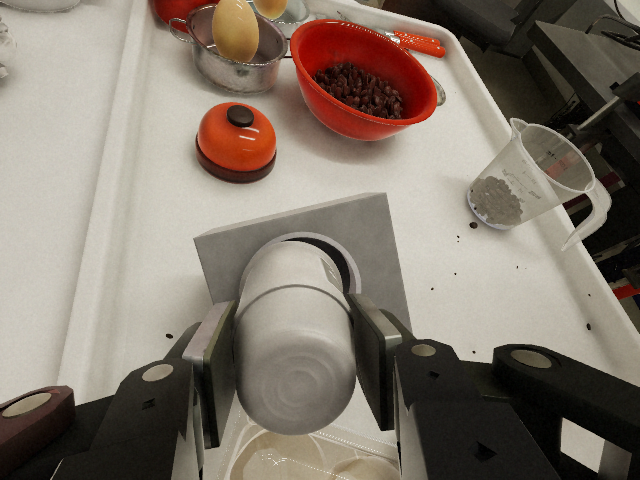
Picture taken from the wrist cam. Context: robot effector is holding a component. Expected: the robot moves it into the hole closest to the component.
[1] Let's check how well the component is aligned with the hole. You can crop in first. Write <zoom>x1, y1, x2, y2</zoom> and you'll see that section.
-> <zoom>180, 180, 410, 410</zoom>
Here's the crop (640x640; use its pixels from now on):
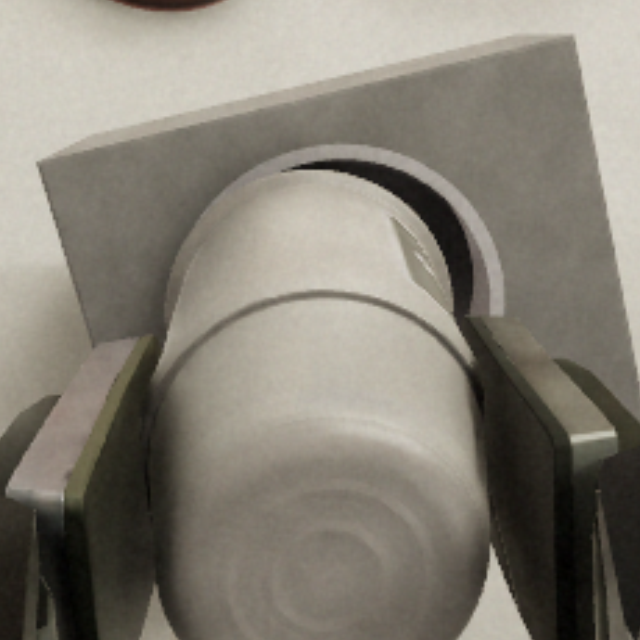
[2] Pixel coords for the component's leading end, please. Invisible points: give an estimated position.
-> (311, 306)
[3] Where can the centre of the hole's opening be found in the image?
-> (341, 310)
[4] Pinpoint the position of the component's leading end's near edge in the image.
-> (292, 169)
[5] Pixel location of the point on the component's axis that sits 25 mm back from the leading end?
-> (314, 365)
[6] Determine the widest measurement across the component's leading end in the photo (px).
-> 282
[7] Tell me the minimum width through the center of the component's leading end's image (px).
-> 267
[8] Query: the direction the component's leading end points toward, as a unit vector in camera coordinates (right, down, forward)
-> [-0.11, -0.16, 0.98]
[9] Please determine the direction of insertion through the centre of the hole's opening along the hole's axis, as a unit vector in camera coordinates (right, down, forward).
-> [-0.11, -0.15, 0.98]
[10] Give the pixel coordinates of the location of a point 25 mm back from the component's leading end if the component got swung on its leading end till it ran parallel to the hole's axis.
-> (315, 364)
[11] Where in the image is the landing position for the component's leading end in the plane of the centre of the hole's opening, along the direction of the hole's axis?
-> (311, 304)
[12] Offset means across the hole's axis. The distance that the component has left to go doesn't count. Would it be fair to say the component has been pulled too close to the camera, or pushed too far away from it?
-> pulled
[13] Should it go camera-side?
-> No.
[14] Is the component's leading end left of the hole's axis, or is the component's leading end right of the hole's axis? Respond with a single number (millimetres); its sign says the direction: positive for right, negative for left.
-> -4.8
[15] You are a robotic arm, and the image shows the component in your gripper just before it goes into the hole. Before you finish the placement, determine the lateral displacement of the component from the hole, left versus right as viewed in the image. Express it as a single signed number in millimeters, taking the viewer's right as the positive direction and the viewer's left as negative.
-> -4.8 mm
